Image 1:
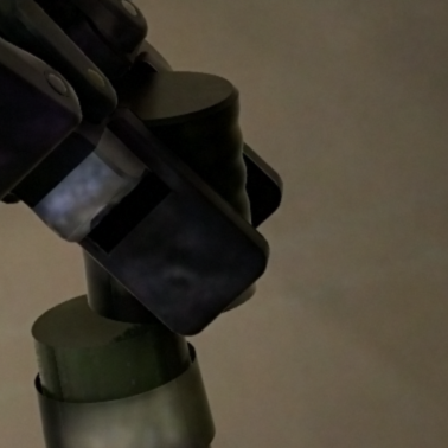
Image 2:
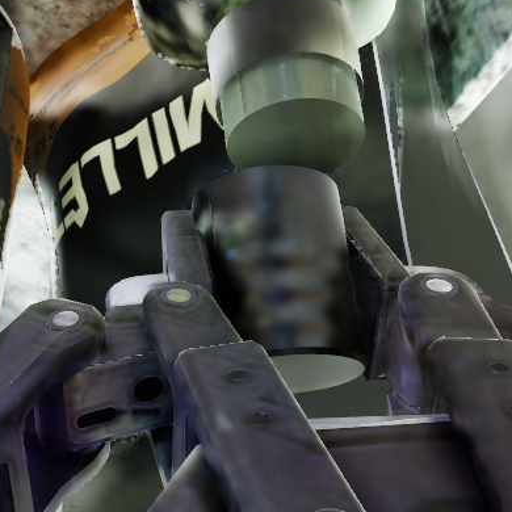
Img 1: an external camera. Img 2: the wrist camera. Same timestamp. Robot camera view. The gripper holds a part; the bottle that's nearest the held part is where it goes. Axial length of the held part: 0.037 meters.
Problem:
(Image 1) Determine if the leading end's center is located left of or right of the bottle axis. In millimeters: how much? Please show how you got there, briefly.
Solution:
Leading end at (172, 292), bottle at (104, 316)
Gap along the axis ≈ 4.8 mm
Pushed straight on, it lands at (177, 316)
Its miss has a component of 71.5 px right
Scale that way ≈ 5.48 px/mm
Offset = 71.5 / 5.48 = 13.0 mm
Answer: 13.0 mm right
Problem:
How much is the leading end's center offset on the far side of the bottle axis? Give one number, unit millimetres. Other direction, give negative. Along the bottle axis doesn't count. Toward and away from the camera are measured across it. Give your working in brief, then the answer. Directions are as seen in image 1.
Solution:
Image 1: leading end at (172, 292), bottle at (104, 316)
Image 2: leading end at (263, 201), bottle at (295, 143)
Let g be the gap along the axis, d the offset away from image 1's camera, and s the offset to the right in image 1
s ≈ 13.1 mm
In image 1 it looks 1.7 mm out along the axis: 0.93 g + 0.36 d = 1.7
In image 2 it looks -8.4 mm across the axis (right is positive): 1.0 d - 0.07 s = -8.4
Solving: g = 4.7 mm, d = -7.5 mm
Answer: -7.5
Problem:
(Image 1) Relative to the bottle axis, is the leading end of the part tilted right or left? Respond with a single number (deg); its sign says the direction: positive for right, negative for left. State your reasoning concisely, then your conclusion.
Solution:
Leading end at (172, 292)
30 mm back along its center line: (155, 134)
If it were straight, that would be at (140, 137)
The difference has a component of 15.4 px right
At about 5.64 px/mm, that's 15.4 / 5.64 = 2.7 mm
Its back end leans asin(2.7 / 30) = 5° that way, so its leading end points left
Answer: -5
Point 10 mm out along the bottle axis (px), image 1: (93, 266)
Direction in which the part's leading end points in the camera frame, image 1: [0.11, 0.94, 0.33]
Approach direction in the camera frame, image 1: [0.20, 0.92, 0.33]
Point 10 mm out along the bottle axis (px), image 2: (301, 184)
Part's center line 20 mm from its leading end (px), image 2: (275, 290)
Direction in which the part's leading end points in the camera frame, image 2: [-0.04, -0.88, 0.47]
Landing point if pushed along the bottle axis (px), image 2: (261, 183)
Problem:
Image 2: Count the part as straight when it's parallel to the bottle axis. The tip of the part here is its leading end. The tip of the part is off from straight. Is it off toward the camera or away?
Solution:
toward
